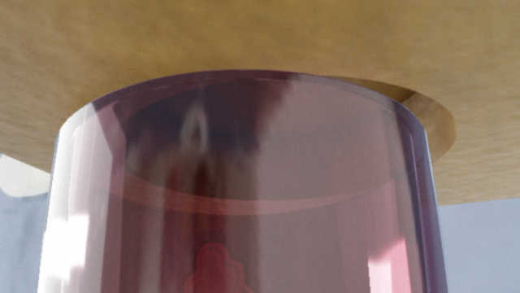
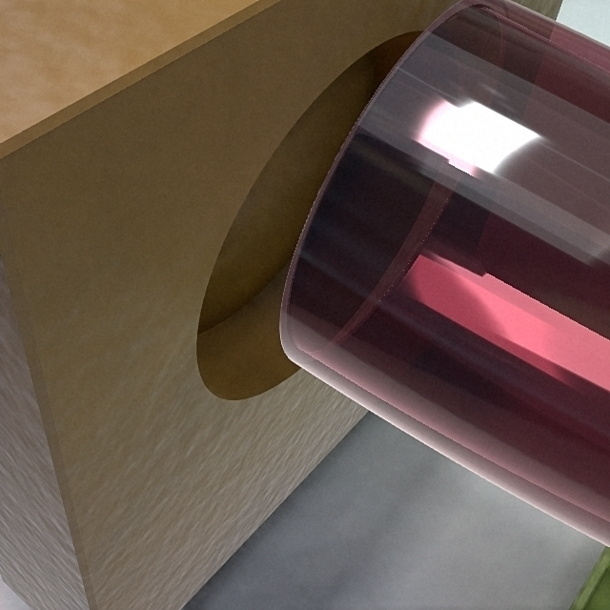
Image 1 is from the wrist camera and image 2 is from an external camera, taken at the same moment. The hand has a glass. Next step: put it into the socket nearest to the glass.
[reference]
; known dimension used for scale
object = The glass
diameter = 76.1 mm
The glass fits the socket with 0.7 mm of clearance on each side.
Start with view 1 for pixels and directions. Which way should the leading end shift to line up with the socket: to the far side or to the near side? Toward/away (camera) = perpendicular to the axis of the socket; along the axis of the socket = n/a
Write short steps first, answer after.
View 1: leading end at (243, 165), socket at (283, 156)
View 2: leading end at (400, 190), socket at (339, 228)
Let g be the gap along the axis, d the offset away from view 1's camera, and s the offset to the right in view 1
s ≈ -8.9 mm
In view 1 it looks 1.6 mm out along the axis: 0.94 g + 0.34 d + 0.01 s = 1.6
In view 2 it looks 5.9 mm out along the axis: 0.93 g - 0.32 d + 0.18 s = 5.9
Solving: g = 5.0 mm, d = -8.9 mm
Answer: Far side
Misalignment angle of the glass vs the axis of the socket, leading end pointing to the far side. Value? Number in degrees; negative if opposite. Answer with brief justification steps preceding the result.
If it were straight, the glass would be seen about 71° from end-on
It's seen about 68° from end-on
Its back end leans 71 - 68 = 3° to the near side, so its leading end points to the far side
Answer: 3
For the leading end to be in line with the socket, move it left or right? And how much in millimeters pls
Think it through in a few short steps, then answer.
Leading end at (243, 165), socket at (283, 156)
Gap along the axis ≈ 5.1 mm
Pushed straight in, it lands at (243, 143)
Its miss has a component of 39.2 px left
Scale that way ≈ 4.41 px/mm
Offset = 39.2 / 4.41 = 8.9 mm
Answer: Right, 8.9 mm
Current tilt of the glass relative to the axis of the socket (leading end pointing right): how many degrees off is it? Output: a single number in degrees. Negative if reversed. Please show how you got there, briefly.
Leading end at (243, 165)
20 mm back along its center line: (244, 258)
If it were straight, that would be at (245, 259)
The difference has a component of 0.6 px left
At about 4.98 px/mm, that's 0.6 / 4.98 = 0.1 mm
Its back end leans asin(0.1 / 20) = 0° that way
Answer: 0
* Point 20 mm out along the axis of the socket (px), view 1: (287, 241)
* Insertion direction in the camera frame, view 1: [-0.03, -0.93, 0.36]
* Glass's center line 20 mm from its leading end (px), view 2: (493, 241)
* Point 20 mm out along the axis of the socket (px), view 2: (426, 283)
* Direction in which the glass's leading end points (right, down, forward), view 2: [-0.81, -0.50, 0.31]
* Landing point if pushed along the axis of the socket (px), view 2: (379, 177)
